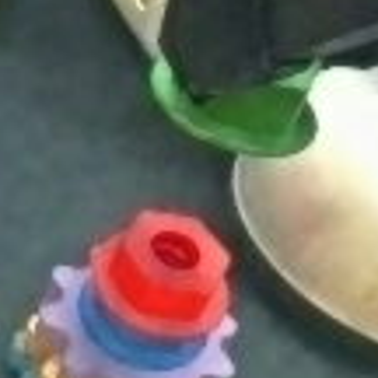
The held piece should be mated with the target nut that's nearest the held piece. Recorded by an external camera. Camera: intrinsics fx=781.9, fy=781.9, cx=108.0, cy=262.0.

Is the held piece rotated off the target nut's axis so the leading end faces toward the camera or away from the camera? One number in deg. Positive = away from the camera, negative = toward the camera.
-2
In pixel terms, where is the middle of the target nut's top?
x=176, y=248
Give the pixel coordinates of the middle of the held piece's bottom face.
x=232, y=106
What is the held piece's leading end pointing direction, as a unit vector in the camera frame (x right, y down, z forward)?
[-0.26, 0.70, 0.66]
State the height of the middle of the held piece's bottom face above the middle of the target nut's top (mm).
39.0 mm
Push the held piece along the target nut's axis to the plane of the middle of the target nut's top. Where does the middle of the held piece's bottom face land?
x=172, y=243
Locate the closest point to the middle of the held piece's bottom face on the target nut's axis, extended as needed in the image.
x=237, y=111
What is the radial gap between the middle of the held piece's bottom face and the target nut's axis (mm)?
1.8 mm
